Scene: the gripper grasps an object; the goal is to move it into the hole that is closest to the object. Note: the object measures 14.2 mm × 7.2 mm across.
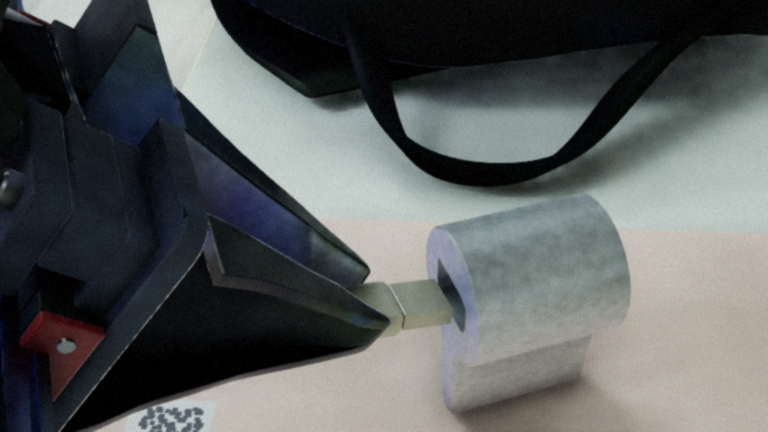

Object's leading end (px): [442, 300]
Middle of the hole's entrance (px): [450, 296]
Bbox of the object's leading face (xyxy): [432, 277, 454, 324]
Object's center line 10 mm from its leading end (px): [402, 306]
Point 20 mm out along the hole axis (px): [369, 316]
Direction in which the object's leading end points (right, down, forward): [0.94, -0.10, 0.33]
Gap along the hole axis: 2 mm
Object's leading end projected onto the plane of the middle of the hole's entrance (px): [452, 298]
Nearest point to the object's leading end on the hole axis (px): [441, 298]
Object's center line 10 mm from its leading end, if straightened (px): [402, 310]
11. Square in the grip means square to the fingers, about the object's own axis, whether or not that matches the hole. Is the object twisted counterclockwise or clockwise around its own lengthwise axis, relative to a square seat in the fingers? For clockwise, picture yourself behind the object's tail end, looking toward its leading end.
Counterclockwise
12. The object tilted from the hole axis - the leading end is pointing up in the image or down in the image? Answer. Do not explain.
Down
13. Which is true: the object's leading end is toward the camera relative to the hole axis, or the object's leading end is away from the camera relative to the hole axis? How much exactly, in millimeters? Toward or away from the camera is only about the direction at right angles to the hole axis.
Toward, 1 mm
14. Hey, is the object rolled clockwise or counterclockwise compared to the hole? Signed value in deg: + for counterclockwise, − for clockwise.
4
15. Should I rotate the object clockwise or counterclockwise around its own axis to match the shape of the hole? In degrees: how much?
Clockwise, 4 degrees
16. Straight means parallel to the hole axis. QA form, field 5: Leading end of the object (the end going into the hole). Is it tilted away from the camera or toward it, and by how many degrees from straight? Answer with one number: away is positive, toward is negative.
6°
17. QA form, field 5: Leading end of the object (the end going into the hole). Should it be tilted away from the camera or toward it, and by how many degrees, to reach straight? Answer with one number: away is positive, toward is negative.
-6°
